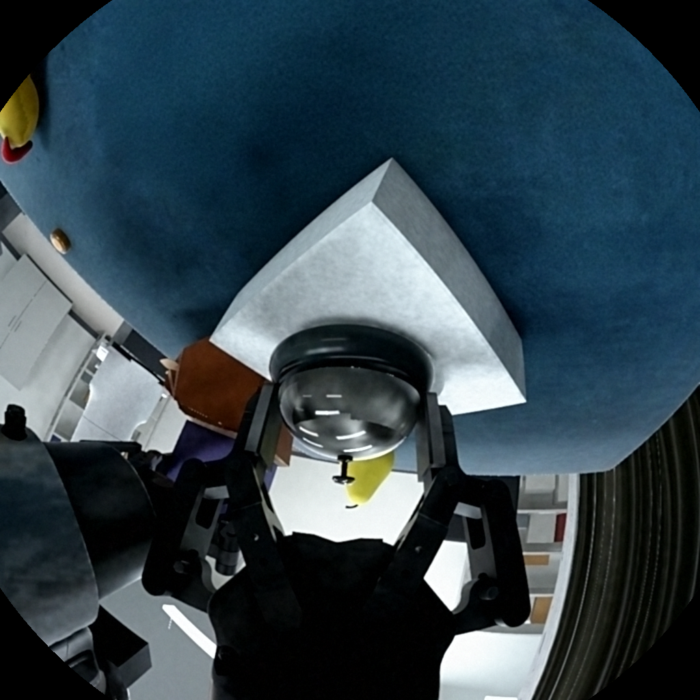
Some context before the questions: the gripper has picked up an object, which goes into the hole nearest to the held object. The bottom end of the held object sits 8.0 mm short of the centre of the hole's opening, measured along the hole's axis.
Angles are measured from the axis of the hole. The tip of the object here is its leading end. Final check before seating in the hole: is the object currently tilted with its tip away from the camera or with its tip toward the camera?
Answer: It is tilted with its tip 2° away from the camera.

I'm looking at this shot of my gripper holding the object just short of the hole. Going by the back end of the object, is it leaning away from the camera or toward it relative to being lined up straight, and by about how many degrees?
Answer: Toward the camera, 2°

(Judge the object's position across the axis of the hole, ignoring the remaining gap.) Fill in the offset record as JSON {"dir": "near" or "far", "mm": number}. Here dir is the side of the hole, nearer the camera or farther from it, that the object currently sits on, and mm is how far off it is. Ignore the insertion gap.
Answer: {"dir": "near", "mm": 10}

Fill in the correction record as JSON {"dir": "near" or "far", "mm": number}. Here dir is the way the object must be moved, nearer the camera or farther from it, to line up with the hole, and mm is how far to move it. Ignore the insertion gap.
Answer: {"dir": "far", "mm": 10}

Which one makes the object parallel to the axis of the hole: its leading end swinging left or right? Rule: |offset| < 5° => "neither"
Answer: right

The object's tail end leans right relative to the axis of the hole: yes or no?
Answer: yes

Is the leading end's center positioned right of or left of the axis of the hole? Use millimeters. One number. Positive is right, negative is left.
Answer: -8

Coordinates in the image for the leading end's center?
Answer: (351,376)

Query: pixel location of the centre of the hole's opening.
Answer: (367,375)

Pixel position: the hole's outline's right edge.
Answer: (439,395)

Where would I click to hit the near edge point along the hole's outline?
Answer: (381,330)

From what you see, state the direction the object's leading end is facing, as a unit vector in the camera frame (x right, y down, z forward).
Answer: [0.07, -0.82, 0.57]

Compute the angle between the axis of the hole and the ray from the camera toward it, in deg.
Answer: 62

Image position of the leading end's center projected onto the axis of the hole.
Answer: (363,388)

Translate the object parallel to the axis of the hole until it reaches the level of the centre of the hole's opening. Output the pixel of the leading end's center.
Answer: (355,362)
